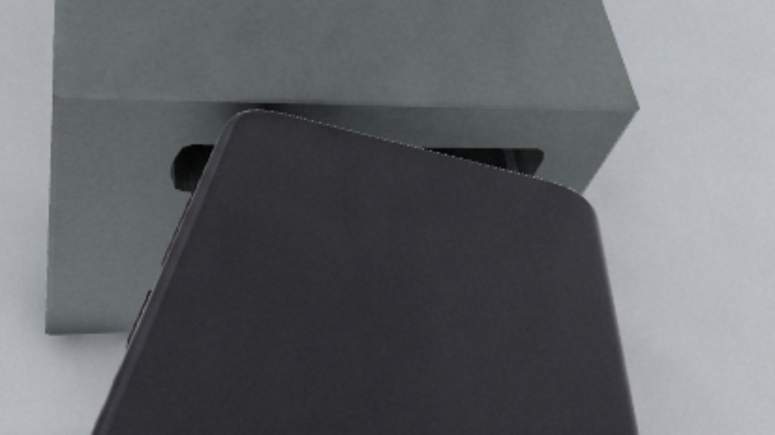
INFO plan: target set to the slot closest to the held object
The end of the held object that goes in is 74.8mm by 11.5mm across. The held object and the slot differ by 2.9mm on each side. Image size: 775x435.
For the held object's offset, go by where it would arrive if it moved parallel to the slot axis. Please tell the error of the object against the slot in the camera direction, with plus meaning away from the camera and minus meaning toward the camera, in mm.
-15.0 mm
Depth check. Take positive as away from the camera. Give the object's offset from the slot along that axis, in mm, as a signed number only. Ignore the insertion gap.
-15.0
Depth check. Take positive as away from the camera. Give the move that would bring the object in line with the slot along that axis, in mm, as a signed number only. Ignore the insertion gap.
+15.0
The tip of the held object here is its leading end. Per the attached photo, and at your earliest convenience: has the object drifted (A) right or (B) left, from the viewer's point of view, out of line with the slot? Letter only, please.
A
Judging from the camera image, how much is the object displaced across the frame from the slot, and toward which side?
9.7 mm toward the right
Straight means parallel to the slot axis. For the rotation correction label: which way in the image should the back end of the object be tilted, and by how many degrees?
Right, 9°
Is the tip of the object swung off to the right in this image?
Yes.
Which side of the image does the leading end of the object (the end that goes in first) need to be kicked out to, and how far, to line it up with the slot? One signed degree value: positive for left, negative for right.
9°
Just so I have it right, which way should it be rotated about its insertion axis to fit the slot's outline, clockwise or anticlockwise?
Anticlockwise
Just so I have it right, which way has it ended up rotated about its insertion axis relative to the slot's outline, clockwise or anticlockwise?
Clockwise
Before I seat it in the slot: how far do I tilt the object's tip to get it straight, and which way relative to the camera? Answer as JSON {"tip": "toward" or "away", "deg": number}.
{"tip": "toward", "deg": 29}
